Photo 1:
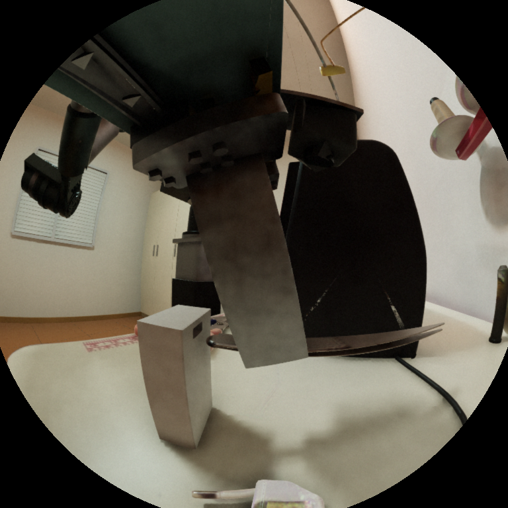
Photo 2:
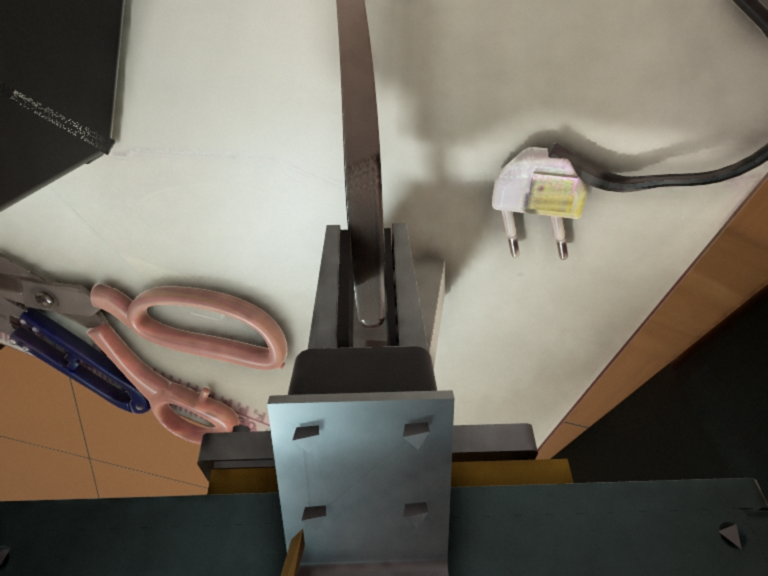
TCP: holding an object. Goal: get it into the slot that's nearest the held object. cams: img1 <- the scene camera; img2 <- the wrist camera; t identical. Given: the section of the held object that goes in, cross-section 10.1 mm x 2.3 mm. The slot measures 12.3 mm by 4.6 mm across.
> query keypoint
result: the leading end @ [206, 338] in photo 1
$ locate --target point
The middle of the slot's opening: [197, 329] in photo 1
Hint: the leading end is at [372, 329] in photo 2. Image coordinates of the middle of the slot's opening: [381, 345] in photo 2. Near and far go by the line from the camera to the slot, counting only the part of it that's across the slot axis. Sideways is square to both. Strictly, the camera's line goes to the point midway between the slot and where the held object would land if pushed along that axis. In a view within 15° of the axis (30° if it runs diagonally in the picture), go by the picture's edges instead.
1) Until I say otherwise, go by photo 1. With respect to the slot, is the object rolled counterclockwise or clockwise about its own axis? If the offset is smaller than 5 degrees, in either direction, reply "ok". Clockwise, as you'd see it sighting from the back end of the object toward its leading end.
Counterclockwise
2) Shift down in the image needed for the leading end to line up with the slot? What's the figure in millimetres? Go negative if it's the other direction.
-3.4
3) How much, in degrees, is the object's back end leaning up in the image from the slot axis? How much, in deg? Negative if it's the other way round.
-1.3
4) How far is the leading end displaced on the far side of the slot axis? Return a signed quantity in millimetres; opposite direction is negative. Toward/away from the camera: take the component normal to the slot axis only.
5.8
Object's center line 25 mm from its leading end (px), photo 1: [263, 345]
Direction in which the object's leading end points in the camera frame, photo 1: [-1.00, -0.07, 0.04]
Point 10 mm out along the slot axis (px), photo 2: [380, 321]
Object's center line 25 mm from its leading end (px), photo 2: [367, 265]
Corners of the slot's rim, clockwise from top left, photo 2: [365, 339], [400, 342], [398, 350], [362, 348]
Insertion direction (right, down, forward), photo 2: [0.06, 0.84, 0.54]
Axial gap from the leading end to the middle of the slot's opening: 2.5 mm
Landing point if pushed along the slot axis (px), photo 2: [372, 334]
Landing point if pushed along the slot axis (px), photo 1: [201, 338]
